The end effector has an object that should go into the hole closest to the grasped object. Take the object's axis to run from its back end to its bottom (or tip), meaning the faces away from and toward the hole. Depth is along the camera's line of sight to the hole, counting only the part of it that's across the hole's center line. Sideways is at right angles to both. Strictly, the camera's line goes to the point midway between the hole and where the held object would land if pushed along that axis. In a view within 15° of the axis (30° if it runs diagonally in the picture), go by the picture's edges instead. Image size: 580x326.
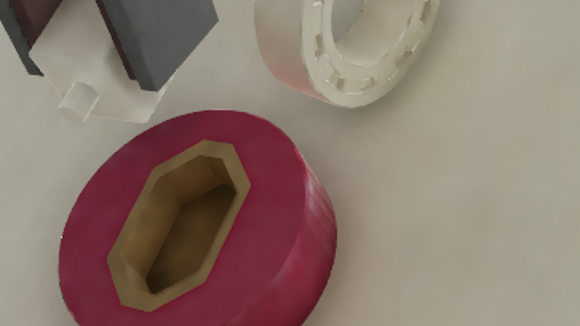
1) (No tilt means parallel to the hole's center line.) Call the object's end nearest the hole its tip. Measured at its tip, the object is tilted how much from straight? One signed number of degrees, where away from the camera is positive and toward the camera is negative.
-2°
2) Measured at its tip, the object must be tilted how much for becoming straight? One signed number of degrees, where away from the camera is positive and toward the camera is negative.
+2°
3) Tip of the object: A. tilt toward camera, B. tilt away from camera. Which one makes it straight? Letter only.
B
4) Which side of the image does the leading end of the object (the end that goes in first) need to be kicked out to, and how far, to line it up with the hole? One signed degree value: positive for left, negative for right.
-2°
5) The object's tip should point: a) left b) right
b
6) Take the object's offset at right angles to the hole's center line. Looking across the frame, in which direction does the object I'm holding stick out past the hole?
To the right.
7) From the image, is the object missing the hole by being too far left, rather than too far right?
No
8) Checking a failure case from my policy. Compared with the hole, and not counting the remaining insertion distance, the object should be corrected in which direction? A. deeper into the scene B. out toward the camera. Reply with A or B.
B
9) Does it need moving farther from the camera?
No.
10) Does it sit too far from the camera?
Yes.
